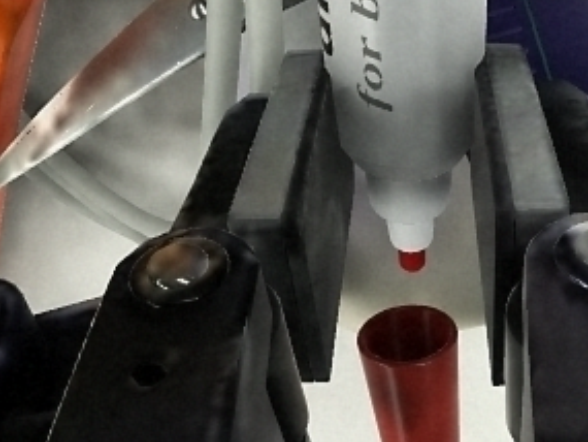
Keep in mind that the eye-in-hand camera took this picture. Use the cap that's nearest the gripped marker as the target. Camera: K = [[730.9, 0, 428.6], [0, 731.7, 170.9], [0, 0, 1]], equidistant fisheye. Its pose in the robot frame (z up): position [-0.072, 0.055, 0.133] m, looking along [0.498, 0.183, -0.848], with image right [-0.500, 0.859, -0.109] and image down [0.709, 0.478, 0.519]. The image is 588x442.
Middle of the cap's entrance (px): (407, 332)
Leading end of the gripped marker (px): (412, 266)
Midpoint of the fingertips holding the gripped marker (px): (408, 111)
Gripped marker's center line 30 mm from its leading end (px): (406, 99)
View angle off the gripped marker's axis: 43°
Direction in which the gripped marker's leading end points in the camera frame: [0.01, 0.77, 0.64]
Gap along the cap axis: 6.7 mm
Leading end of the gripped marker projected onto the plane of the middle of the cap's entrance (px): (416, 303)

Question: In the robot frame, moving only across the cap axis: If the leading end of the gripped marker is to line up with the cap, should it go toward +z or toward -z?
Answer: +z

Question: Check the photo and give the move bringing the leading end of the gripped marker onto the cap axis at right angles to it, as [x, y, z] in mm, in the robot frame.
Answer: [-0.4, -0.8, 7.5]

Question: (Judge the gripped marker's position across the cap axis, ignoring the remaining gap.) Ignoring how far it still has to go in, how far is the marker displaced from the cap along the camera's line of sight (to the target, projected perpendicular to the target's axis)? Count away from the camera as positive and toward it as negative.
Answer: +7.3 mm

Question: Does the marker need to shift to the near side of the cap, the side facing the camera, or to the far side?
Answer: near

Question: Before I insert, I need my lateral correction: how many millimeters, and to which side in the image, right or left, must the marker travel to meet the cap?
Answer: 2.0 mm, left

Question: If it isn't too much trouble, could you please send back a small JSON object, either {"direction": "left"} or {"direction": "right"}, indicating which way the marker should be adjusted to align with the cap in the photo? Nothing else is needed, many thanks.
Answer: {"direction": "left"}

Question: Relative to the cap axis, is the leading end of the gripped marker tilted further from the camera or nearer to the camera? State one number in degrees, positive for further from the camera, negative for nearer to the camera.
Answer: 15

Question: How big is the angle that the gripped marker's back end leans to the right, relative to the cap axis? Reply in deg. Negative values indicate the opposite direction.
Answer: 3

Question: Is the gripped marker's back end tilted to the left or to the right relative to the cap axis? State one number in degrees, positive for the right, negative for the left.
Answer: 3
